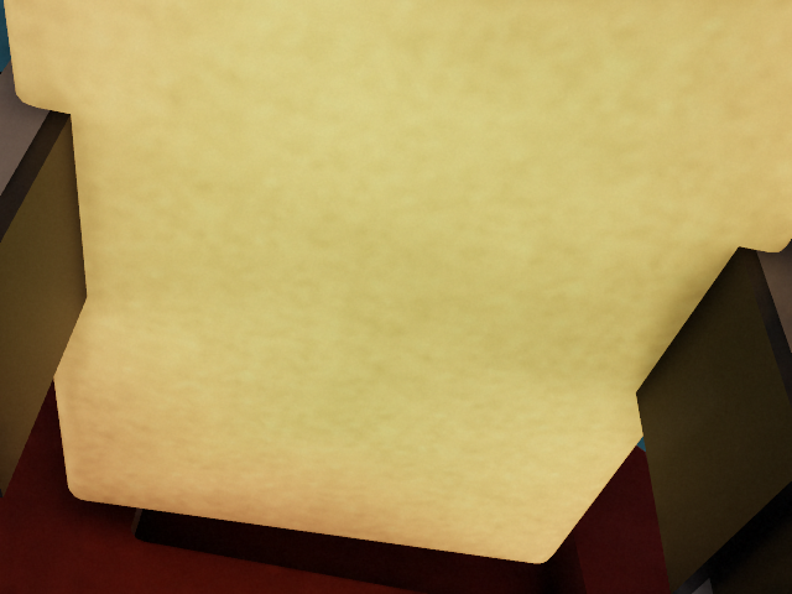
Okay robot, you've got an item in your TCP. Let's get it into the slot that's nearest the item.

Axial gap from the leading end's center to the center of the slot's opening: 7.7 mm
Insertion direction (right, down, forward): [-0.28, 0.80, 0.53]
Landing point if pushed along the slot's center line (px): (310, 508)
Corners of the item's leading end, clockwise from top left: (109, 383), (539, 449), (547, 569), (67, 502)
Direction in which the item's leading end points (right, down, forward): [-0.19, 0.66, 0.73]
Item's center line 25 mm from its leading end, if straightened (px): (367, 342)
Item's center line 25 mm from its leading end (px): (347, 371)
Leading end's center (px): (322, 473)
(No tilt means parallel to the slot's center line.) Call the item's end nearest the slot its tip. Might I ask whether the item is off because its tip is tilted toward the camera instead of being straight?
No
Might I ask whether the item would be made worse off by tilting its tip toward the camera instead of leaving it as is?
No
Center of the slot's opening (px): (372, 524)
